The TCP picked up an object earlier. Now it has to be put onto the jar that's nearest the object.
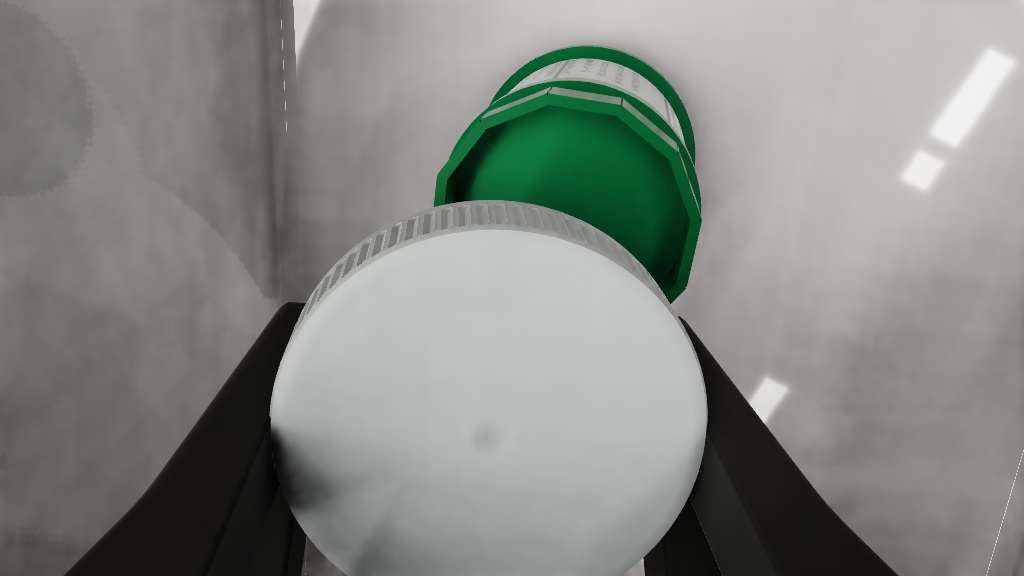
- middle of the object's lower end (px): [488, 396]
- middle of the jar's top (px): [562, 231]
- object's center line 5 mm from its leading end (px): [490, 419]
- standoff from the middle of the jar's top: 29.4 mm
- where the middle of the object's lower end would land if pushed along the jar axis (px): [525, 294]
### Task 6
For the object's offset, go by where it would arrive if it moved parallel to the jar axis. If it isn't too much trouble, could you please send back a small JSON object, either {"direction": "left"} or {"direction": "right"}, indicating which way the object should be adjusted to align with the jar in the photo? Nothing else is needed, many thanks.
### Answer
{"direction": "right"}
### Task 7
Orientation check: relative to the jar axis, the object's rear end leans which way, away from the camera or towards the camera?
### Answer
towards
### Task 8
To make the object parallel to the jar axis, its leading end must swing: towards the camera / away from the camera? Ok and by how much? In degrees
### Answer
towards, 5 degrees
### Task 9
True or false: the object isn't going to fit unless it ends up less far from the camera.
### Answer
True
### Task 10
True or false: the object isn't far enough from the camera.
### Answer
False
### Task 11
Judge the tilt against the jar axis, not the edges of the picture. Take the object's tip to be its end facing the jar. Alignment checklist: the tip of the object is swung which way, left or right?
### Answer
left
